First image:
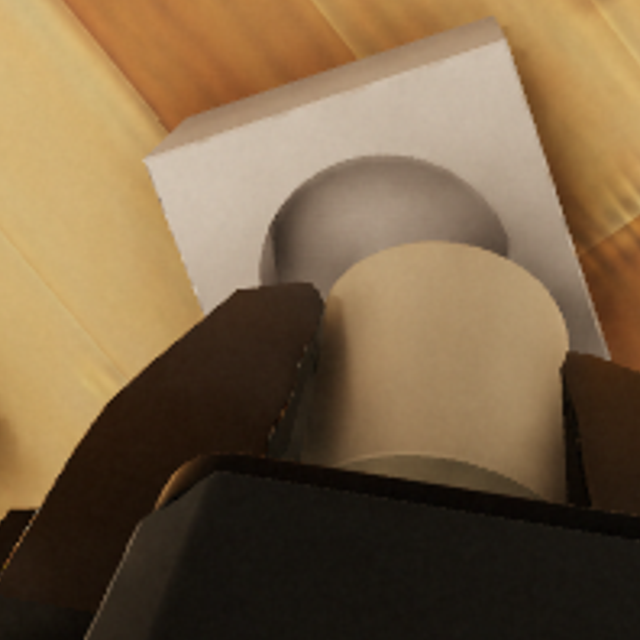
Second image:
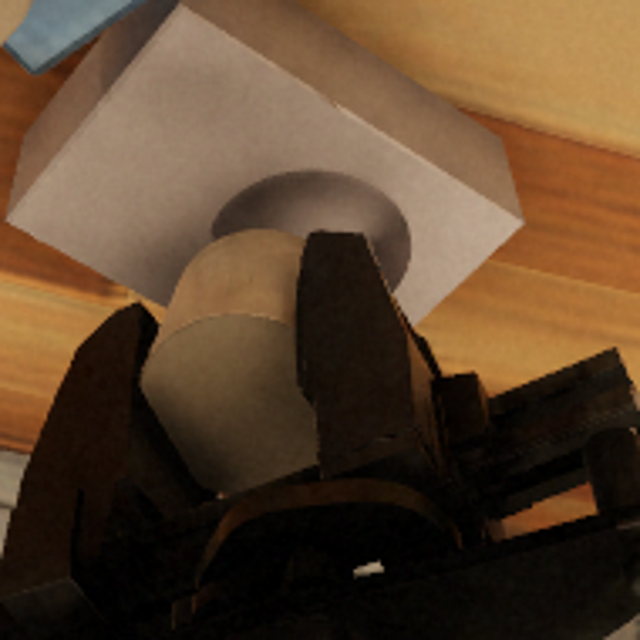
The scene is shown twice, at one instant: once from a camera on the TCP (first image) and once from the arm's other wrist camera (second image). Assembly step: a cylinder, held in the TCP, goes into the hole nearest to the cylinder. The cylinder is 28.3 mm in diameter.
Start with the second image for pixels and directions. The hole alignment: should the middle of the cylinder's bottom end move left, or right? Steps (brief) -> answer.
Leading end at (266, 314), hole at (308, 253)
Gap along the axis ≈ 12.0 mm
Pushed straight in, it lands at (265, 263)
Its miss has a component of 44.0 px left
Scale that way ≈ 6.33 px/mm
Offset = 44.0 / 6.33 = 7.0 mm
=> Right
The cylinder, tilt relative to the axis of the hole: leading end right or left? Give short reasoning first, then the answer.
Leading end at (266, 314)
20 mm back along its center line: (250, 376)
If it were straight, that would be at (269, 409)
The difference has a component of 16.2 px left
At about 7.19 px/mm, that's 16.2 / 7.19 = 2.3 mm
Its back end leans asin(2.3 / 20) = 7° that way, so its leading end points right
=> Right
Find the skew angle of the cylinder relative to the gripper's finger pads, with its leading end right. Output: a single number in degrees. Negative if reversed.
0
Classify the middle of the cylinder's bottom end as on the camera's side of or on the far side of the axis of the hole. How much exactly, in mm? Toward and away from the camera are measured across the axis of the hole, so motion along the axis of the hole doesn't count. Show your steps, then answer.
The second image: leading end at (266, 314), hole at (308, 253)
The first image: leading end at (441, 338), hole at (386, 279)
Let g be the gap along the axis, d the offset away from the second image's camera, and s the offset to the right in the second image
s ≈ -6.9 mm
In the second image it looks 8.9 mm out along the axis: 0.64 g + 0.77 d + 0.02 s = 8.9
In the first image it looks 5.8 mm out along the axis: 0.37 g - 0.84 d - 0.4 s = 5.8
Solving: g = 12.1 mm, d = 1.7 mm
=> Far side, 1.7 mm
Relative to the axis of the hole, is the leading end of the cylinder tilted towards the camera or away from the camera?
Away
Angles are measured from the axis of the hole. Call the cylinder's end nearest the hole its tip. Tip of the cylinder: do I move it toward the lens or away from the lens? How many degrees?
Toward the lens, 17°
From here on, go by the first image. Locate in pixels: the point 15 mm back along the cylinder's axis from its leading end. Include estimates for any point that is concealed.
(434, 441)
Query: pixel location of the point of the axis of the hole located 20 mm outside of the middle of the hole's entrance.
(378, 350)
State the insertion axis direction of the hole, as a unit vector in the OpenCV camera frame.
[0.09, -0.18, 0.98]
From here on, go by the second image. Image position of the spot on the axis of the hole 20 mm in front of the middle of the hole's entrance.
(314, 339)
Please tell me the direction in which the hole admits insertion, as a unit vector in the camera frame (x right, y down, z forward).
[-0.04, -0.53, 0.85]
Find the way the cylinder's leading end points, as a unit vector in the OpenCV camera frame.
[0.08, -0.27, 0.96]
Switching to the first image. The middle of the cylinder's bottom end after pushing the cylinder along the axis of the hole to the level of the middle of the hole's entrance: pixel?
(440, 297)
